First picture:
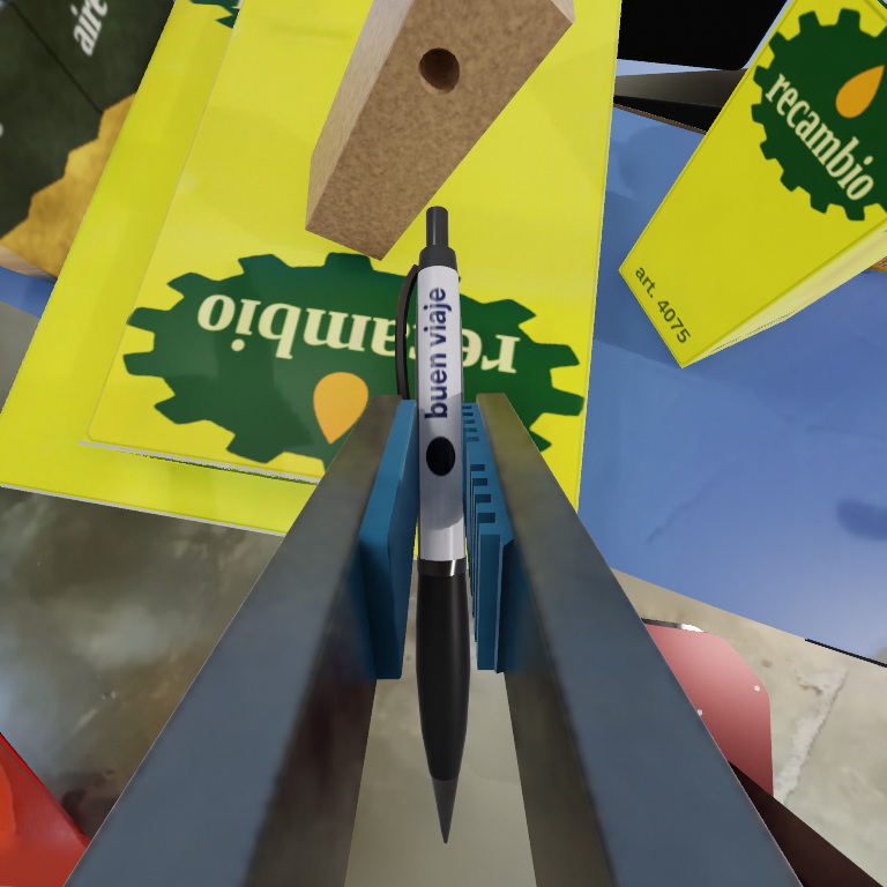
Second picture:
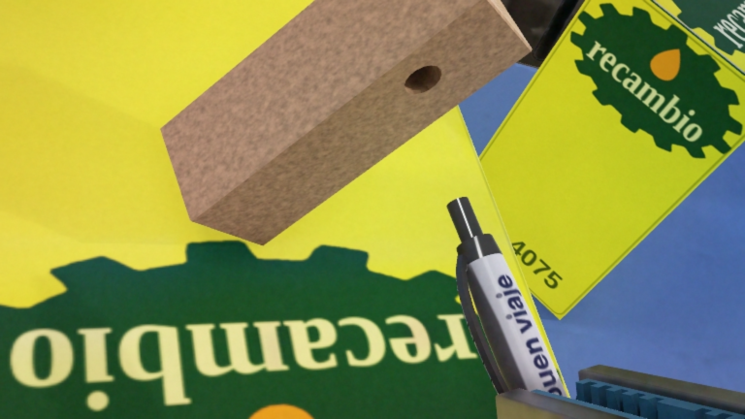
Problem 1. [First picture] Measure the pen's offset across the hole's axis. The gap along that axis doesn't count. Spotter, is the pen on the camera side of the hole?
No
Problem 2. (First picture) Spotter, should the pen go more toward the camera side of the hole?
Yes
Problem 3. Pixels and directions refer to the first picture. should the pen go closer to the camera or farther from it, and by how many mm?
closer to the camera, 8.8 mm
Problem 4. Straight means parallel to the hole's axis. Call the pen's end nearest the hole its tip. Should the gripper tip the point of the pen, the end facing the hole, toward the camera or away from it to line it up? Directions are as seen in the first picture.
Away from it
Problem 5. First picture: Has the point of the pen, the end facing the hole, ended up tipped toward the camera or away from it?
Toward the camera
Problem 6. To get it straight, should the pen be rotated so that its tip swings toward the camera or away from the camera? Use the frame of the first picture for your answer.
Away from the camera
